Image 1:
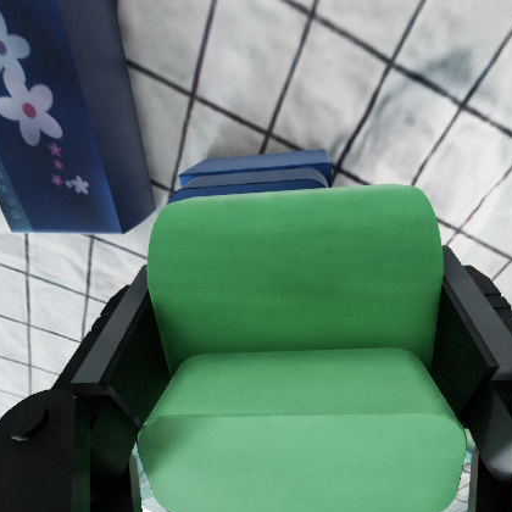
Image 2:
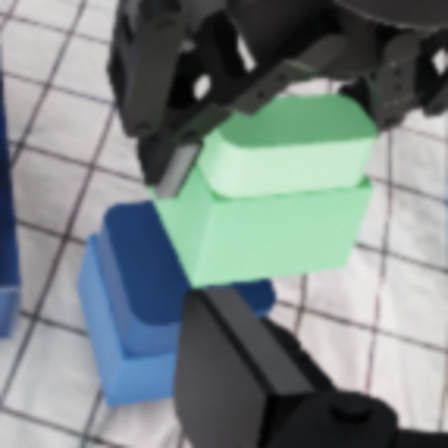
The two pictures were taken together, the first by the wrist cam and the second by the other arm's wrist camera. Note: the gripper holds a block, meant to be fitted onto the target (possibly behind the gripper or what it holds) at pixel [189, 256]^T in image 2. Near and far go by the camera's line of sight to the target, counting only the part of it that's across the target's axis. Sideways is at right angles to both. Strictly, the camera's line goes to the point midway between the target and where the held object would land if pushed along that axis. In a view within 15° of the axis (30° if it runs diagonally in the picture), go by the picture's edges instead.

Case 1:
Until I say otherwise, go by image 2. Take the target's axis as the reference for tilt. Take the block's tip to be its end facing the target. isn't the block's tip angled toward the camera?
yes
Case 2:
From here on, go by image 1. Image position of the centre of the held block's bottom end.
(296, 286)
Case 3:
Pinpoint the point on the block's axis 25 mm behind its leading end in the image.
(295, 319)
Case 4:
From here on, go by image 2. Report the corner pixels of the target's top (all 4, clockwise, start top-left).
(98, 204), (235, 189), (283, 309), (135, 330)
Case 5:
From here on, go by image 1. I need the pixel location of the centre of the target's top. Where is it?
(256, 261)
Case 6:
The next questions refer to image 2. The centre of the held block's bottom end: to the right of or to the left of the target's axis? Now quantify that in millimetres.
right, 14 mm
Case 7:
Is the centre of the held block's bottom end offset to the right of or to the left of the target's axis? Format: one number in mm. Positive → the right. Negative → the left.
14
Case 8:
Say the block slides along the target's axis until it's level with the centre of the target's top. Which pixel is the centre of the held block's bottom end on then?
(229, 252)
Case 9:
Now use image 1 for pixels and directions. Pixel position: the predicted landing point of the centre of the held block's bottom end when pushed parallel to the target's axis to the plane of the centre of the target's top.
(297, 261)
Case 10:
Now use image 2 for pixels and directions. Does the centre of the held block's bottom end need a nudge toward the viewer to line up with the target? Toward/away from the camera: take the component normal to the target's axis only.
yes
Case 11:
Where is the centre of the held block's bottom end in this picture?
(241, 221)
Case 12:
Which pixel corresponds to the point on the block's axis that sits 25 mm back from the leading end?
(256, 168)
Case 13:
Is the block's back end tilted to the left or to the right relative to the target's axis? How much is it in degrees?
left, 4.8°
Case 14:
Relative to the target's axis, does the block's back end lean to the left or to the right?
left
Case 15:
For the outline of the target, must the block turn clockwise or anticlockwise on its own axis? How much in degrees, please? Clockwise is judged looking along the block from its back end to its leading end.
anticlockwise, 0.3°
